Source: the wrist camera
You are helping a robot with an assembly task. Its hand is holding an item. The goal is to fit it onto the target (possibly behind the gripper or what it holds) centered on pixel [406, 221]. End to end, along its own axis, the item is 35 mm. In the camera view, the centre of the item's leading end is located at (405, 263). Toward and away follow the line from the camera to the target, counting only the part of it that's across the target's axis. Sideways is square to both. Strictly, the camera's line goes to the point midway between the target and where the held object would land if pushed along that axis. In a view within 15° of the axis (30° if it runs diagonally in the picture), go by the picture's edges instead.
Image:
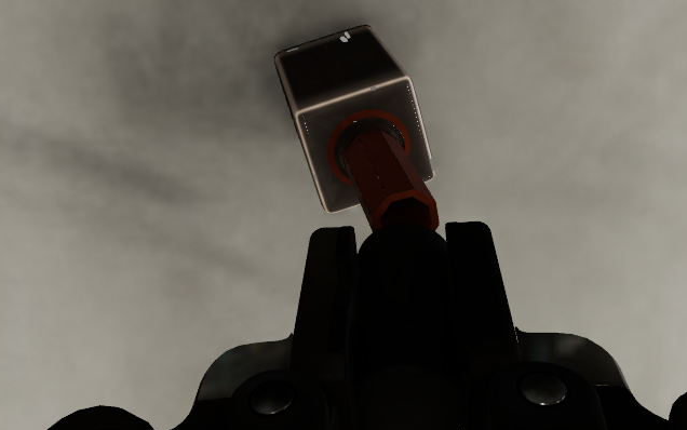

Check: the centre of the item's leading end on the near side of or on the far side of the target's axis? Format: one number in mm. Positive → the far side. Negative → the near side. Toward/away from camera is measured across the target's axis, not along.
3.4
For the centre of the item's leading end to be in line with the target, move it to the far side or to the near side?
near side
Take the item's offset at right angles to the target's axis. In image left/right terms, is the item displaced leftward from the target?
Yes
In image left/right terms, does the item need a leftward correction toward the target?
No
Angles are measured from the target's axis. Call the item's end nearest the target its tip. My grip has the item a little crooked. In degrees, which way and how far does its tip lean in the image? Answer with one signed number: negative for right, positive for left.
-14.1°
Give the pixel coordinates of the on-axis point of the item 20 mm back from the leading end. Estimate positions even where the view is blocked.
(405, 340)
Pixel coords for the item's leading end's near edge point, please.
(386, 224)
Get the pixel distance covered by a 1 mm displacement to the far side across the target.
4.8
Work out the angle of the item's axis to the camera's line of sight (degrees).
35.2
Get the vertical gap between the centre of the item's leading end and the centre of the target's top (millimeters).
6.6
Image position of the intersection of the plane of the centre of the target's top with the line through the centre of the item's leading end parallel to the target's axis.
(396, 244)
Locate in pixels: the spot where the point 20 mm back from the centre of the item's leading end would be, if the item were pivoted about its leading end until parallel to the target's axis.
(437, 332)
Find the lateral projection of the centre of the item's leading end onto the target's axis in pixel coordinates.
(415, 239)
